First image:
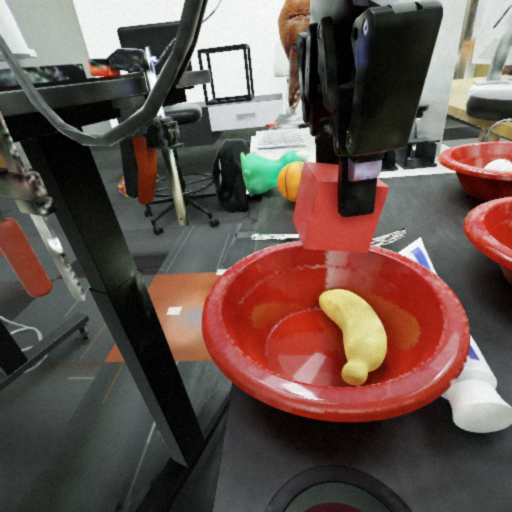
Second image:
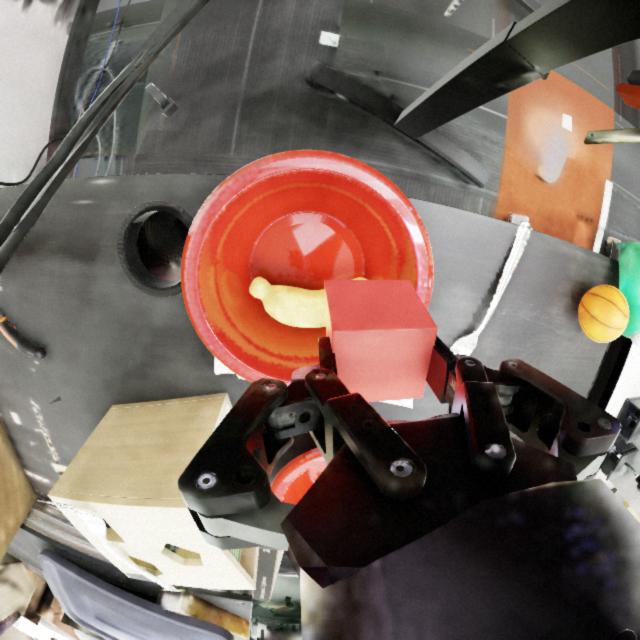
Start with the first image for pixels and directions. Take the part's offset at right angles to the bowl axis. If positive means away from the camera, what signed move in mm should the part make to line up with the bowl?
-35.0 mm
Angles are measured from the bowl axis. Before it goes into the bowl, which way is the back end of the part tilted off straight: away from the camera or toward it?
The back end is tilted 4° away from the camera.
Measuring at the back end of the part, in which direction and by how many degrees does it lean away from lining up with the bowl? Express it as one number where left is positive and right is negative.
-13°
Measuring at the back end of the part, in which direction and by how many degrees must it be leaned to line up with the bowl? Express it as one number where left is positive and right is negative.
+13°
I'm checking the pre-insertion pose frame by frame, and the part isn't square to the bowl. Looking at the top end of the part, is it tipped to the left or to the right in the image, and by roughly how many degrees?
To the right, about 13°
